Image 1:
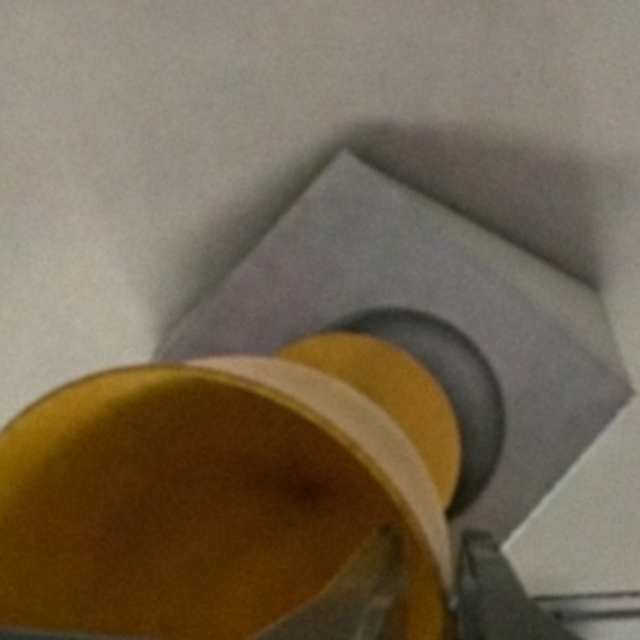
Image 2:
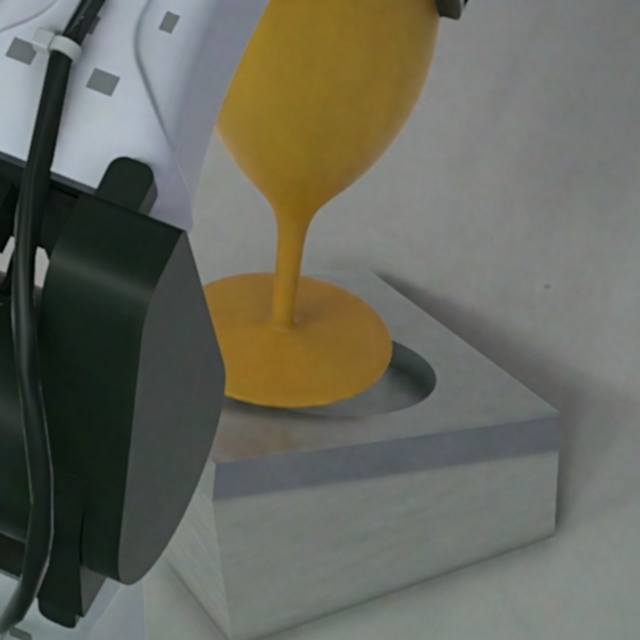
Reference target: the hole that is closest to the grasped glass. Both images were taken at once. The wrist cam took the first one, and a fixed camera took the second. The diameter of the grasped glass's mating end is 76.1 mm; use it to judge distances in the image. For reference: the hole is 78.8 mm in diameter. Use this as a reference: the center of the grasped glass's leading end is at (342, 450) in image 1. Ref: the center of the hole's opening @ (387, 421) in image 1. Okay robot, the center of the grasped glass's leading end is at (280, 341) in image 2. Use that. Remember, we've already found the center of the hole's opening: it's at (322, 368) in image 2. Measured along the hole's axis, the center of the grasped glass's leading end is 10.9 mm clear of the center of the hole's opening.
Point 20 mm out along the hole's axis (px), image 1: (376, 416)
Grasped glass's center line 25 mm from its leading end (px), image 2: (286, 280)
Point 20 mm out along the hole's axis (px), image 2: (328, 314)
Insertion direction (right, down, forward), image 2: [-0.09, 0.91, 0.42]
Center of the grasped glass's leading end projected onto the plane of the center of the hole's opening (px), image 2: (277, 370)
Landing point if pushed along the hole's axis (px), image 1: (349, 452)

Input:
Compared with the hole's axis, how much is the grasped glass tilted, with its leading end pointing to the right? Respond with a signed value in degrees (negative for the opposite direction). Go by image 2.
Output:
0

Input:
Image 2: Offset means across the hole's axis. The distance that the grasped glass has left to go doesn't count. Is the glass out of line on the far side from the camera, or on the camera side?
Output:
On the camera side, 6 mm.

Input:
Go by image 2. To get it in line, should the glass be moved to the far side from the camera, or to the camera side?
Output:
To the far side from the camera, 6 mm.

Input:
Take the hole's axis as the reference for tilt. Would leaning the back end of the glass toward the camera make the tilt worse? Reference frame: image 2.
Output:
Yes

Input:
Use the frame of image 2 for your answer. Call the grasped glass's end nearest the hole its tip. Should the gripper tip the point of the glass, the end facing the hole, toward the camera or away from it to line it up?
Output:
Toward the camera

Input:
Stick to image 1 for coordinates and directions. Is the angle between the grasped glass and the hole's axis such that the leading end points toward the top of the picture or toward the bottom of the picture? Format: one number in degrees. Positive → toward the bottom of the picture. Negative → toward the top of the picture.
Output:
-13

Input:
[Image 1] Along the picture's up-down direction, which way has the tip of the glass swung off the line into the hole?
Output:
Upward
